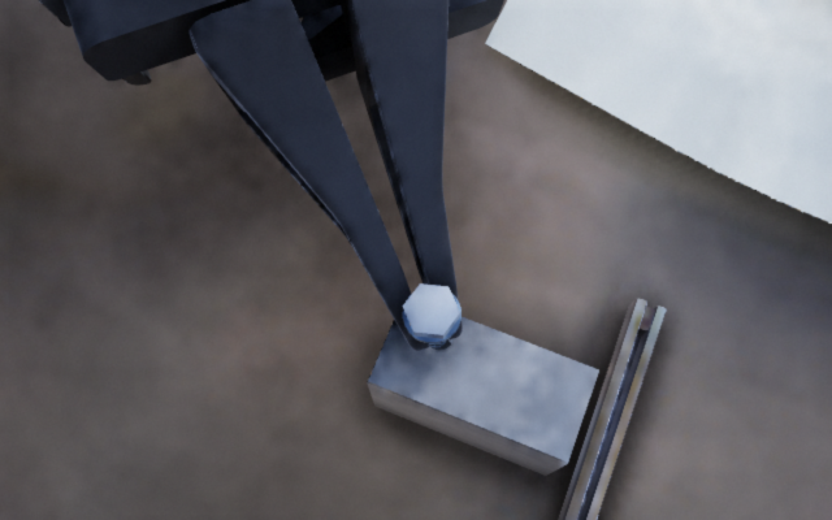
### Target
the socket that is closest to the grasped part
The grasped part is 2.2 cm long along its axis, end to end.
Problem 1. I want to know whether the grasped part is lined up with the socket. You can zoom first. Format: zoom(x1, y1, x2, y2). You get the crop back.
zoom(360, 270, 490, 400)
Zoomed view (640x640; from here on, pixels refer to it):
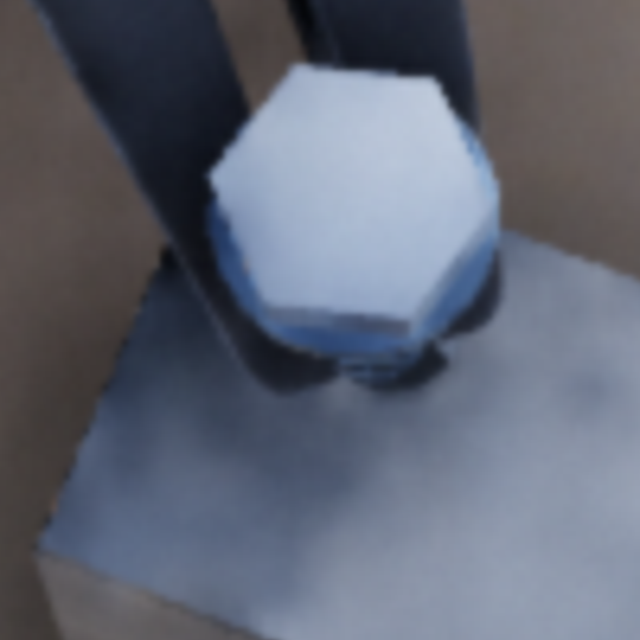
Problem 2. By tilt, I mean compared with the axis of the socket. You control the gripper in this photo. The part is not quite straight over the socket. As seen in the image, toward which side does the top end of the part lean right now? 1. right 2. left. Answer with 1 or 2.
2
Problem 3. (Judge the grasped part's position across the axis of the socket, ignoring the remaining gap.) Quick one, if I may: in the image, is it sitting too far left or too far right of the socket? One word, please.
left
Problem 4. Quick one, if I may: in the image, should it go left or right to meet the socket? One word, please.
right
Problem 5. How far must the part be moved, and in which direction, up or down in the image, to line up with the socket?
2.5 mm up
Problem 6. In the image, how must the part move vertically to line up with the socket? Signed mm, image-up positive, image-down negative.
+2.5 mm
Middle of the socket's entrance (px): (390, 323)
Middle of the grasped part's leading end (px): (368, 320)
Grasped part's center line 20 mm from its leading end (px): (352, 201)
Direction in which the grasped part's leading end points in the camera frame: [0.05, 0.33, 0.94]
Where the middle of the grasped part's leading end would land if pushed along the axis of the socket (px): (365, 374)
